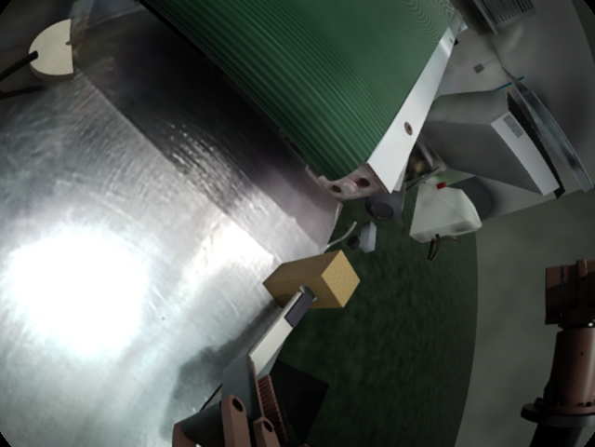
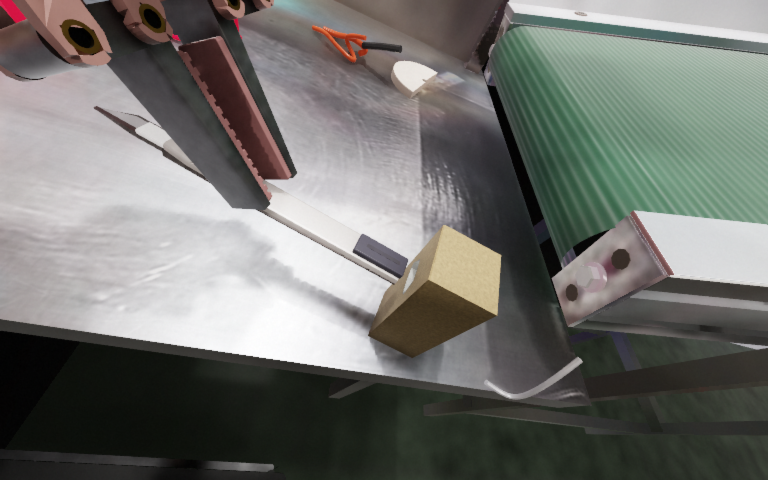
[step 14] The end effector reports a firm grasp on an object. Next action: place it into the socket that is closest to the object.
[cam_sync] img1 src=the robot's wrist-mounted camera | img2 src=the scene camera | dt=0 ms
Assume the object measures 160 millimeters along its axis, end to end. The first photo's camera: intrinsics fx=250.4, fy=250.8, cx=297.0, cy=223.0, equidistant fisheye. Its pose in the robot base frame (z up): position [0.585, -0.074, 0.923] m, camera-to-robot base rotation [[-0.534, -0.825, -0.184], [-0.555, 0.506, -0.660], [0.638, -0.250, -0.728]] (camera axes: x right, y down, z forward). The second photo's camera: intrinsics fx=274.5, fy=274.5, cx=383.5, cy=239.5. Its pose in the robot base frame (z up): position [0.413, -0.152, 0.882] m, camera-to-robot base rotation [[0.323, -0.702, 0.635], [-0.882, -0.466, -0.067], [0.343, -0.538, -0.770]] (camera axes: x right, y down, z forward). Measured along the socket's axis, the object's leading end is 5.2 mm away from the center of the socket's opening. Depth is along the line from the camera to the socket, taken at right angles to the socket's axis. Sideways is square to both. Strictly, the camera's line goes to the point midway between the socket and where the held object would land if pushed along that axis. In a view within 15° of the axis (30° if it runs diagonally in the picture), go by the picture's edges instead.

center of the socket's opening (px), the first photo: (308, 293)
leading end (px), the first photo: (304, 297)
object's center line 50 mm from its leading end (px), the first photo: (270, 343)
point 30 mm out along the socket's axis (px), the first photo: (287, 318)
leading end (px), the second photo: (402, 270)
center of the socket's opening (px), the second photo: (411, 274)
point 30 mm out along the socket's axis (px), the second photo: (360, 248)
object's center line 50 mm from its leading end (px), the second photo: (317, 222)
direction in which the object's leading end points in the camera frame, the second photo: [0.86, 0.49, 0.12]
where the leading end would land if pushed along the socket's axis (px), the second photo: (411, 275)
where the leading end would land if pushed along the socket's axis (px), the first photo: (308, 293)

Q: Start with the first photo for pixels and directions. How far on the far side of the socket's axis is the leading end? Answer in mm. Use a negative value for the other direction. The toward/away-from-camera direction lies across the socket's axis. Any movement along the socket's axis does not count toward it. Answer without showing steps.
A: +0.3

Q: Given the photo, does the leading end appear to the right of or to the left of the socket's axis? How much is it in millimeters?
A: right, 0.2 mm

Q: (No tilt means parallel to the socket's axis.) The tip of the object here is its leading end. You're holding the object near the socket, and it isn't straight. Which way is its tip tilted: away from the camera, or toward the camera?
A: away

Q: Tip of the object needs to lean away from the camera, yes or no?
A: No

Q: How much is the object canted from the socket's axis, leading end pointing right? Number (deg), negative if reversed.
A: -2
